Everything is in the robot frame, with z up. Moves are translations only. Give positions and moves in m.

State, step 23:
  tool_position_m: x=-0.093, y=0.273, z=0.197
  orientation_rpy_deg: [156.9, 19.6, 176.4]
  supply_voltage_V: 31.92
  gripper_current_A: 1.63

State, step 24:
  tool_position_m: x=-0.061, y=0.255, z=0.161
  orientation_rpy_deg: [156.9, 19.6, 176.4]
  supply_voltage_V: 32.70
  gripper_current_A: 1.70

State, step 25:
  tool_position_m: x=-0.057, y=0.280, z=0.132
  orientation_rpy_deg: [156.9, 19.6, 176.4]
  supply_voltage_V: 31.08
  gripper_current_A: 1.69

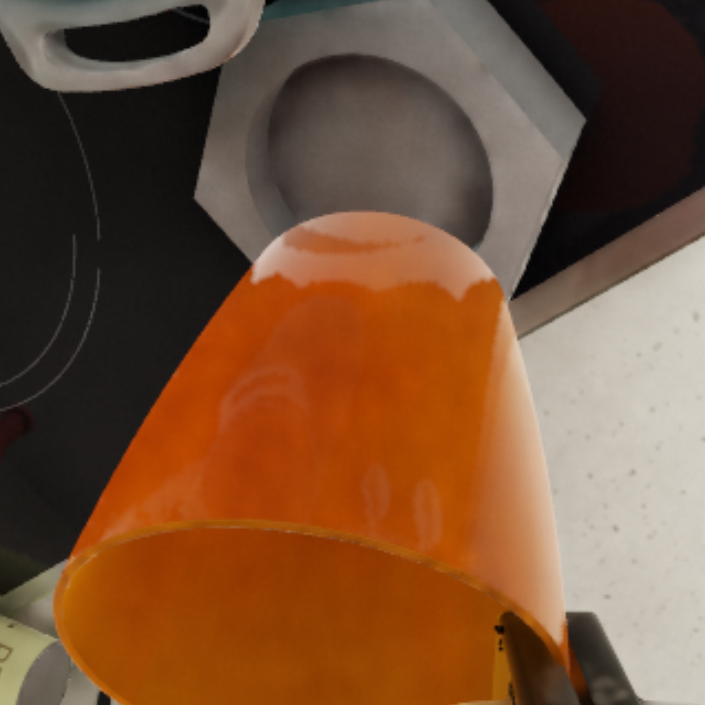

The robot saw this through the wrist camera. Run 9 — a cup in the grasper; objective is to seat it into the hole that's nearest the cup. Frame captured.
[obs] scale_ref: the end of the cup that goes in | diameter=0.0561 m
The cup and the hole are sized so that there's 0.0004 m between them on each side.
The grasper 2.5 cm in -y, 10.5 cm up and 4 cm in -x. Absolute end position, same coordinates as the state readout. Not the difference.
x=-0.097, y=0.255, z=0.237
